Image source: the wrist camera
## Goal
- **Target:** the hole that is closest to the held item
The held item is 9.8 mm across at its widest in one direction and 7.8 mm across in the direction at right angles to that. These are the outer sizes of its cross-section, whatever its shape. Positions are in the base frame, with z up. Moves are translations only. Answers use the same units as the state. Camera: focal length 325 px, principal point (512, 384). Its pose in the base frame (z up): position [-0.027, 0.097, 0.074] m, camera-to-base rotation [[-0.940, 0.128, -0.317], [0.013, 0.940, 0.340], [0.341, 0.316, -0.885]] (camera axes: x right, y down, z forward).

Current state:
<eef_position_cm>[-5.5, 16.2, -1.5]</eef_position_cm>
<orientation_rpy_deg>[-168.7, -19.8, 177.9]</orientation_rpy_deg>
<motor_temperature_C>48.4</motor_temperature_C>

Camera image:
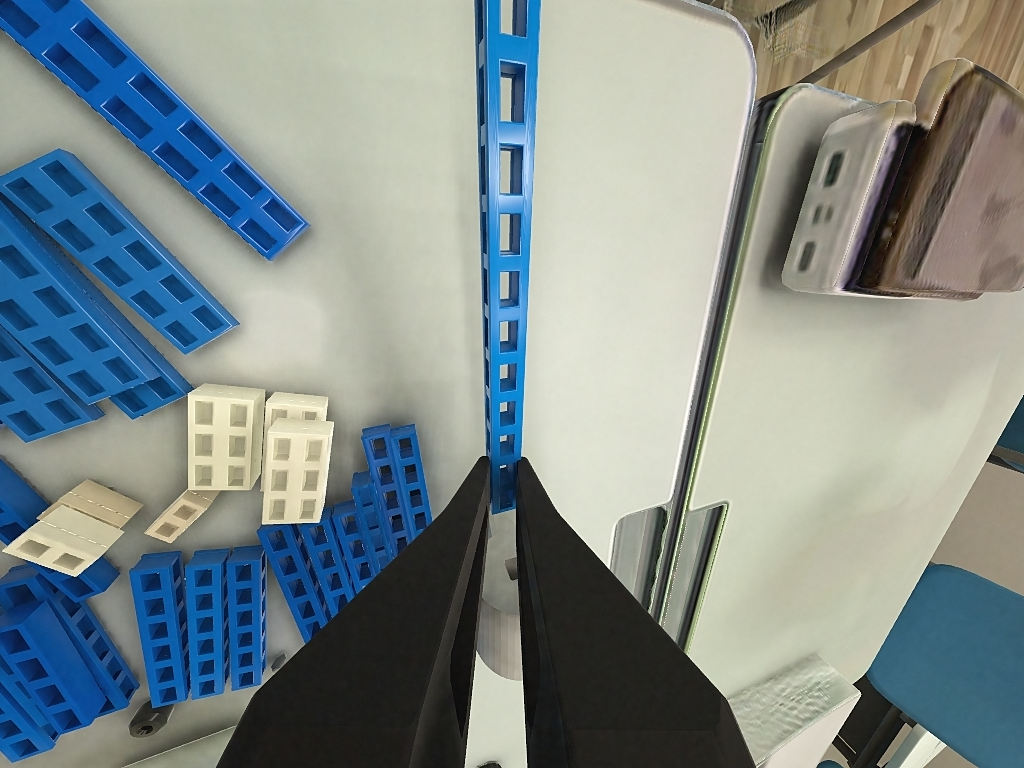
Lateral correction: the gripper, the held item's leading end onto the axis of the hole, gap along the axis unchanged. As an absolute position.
[-6.2, 16.2, -1.3]
